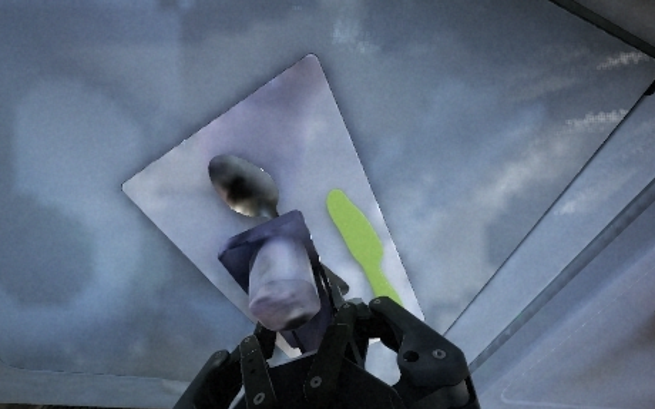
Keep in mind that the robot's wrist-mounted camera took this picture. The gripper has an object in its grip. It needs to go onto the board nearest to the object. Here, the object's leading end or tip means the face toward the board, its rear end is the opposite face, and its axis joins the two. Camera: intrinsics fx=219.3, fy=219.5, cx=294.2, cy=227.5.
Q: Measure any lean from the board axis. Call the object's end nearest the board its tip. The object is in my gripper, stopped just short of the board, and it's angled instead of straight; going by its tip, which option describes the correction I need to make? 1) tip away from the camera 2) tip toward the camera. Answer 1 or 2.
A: 1

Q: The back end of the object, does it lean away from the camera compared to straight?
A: Yes

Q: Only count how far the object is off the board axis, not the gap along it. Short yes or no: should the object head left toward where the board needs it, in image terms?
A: No

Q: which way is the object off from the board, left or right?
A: left

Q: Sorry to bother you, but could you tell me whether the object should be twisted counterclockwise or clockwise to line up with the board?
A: Counterclockwise

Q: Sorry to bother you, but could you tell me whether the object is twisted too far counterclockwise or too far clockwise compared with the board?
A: Clockwise

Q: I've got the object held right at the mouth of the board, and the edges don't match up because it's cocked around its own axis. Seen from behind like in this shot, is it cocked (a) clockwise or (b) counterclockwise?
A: a
